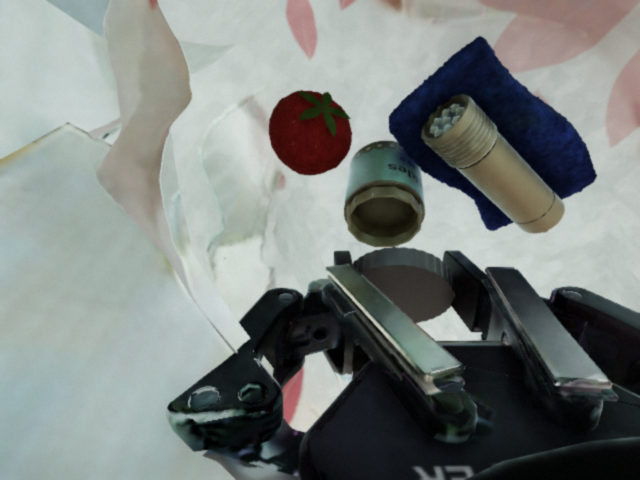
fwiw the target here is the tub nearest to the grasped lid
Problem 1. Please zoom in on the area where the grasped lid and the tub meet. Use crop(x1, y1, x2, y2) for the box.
crop(260, 120, 480, 340)
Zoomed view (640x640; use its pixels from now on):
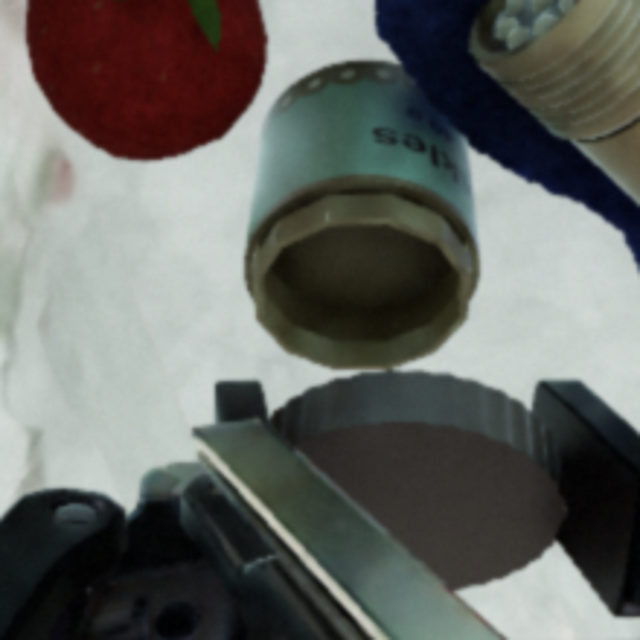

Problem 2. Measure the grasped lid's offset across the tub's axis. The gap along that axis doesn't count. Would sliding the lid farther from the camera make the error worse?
No

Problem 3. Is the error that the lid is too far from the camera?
No

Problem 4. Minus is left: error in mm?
7.1 mm

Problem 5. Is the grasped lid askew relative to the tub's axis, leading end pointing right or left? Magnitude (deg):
1 deg right

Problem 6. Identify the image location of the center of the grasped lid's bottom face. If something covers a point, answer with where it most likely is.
[401, 466]

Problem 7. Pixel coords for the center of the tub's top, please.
[359, 301]

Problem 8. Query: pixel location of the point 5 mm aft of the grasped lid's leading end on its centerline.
[401, 491]

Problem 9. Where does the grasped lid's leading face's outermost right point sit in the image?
[558, 470]

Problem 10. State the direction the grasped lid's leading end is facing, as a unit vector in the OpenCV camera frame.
[0.14, -0.74, 0.66]

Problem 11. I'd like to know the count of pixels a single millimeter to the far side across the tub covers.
3.6

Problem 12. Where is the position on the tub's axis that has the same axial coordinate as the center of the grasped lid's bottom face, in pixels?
[357, 478]

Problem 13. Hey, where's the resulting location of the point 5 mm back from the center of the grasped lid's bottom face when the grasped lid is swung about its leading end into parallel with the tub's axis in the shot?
[401, 491]

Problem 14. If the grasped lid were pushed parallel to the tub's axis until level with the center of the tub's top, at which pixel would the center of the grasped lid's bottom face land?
[397, 287]
